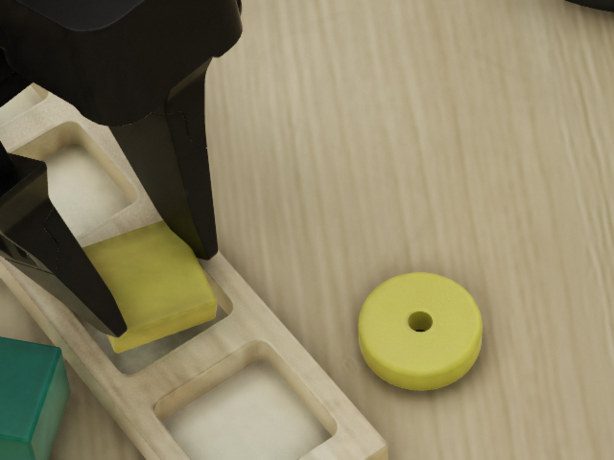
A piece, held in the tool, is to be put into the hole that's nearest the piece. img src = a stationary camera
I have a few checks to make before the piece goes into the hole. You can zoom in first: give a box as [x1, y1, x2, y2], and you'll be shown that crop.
[0, 100, 360, 460]
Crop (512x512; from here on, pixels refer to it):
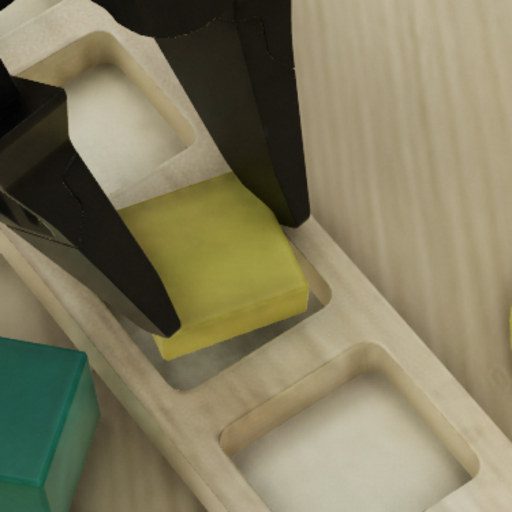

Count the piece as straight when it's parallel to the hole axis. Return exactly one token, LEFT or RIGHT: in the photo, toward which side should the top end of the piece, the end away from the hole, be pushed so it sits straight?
LEFT

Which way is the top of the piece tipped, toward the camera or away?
toward

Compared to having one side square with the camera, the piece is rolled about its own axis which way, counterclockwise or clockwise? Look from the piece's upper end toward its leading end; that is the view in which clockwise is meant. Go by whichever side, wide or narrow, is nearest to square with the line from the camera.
counterclockwise

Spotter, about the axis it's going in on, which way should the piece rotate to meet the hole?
Counterclockwise

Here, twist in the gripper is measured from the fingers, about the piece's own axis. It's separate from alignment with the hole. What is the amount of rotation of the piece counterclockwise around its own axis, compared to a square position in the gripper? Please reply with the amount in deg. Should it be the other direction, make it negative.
-22

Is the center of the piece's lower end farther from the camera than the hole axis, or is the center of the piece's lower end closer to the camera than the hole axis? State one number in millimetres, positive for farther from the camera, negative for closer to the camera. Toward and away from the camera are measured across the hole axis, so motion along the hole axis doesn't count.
-1

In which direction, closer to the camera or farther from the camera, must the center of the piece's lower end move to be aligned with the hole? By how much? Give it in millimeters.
1 mm farther
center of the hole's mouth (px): (206, 282)
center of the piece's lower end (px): (207, 274)
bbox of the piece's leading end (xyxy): [107, 189, 308, 363]
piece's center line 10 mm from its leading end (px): (208, 251)
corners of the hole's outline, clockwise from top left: (74, 267), (233, 172), (340, 297), (178, 397)
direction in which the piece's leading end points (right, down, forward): [-0.09, 0.51, 0.86]
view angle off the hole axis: 34°
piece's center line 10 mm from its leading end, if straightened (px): (202, 247)
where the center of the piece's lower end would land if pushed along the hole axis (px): (209, 284)
